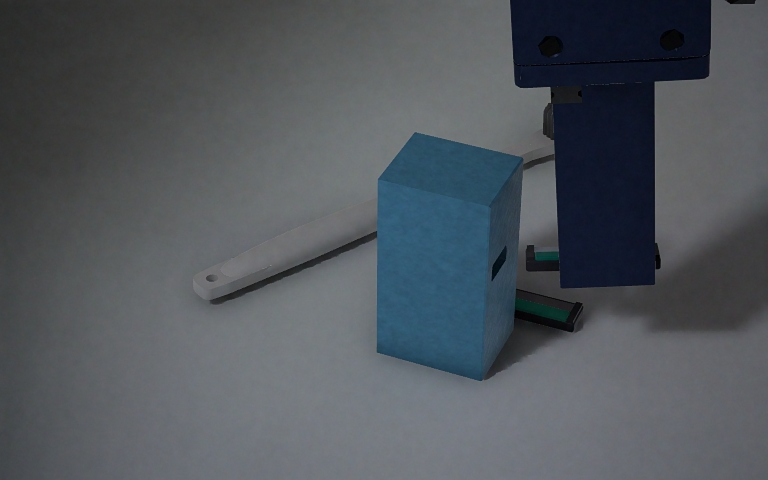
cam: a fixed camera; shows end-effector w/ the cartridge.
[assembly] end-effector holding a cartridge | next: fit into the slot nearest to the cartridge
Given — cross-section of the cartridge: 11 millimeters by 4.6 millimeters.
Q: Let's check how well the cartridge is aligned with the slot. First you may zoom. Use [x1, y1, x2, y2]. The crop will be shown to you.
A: [470, 200, 570, 300]
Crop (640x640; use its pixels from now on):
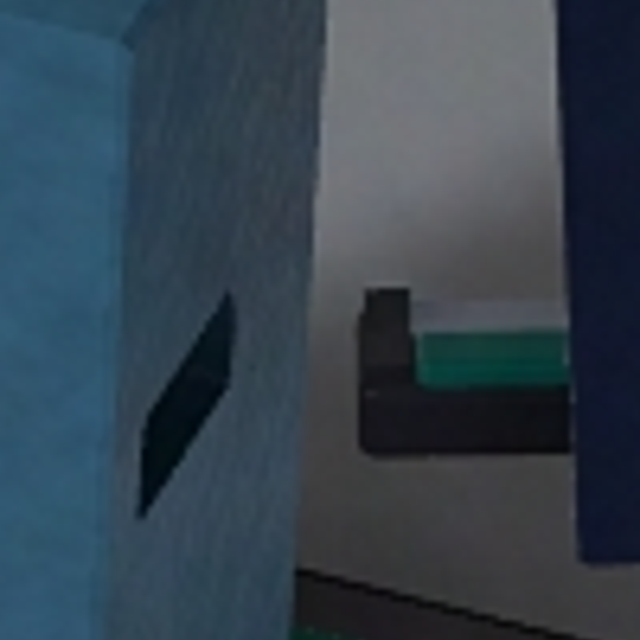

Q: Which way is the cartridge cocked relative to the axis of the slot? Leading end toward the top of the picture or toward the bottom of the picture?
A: down

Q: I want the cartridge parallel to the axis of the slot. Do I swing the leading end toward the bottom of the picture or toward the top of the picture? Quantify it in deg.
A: up, 15°

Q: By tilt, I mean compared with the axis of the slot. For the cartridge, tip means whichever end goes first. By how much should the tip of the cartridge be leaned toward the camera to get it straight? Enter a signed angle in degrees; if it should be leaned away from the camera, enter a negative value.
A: -14°

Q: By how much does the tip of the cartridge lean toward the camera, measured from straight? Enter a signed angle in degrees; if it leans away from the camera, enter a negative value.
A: 14°

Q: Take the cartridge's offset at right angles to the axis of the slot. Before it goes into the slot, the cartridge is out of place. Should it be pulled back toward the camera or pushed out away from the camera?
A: Pulled back

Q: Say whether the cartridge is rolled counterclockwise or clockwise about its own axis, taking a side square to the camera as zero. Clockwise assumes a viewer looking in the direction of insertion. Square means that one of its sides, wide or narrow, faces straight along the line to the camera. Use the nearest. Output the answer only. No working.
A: counterclockwise

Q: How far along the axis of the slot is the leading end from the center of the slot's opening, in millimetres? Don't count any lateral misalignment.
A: 7 mm

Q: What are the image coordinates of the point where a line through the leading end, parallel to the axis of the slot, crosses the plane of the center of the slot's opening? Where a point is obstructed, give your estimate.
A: (220, 339)

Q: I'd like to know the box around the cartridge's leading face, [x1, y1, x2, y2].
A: [354, 294, 357, 458]

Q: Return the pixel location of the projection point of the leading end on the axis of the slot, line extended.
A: (323, 437)

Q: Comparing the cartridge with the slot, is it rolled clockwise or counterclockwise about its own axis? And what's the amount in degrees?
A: clockwise, 15°

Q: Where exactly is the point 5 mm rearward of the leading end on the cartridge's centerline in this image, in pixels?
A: (466, 372)

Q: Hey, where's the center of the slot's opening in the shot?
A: (187, 402)

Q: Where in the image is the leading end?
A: (355, 374)

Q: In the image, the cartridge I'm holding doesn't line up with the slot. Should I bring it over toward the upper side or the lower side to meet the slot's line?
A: lower

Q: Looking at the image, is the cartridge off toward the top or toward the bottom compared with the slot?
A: It's off toward the top of the image.
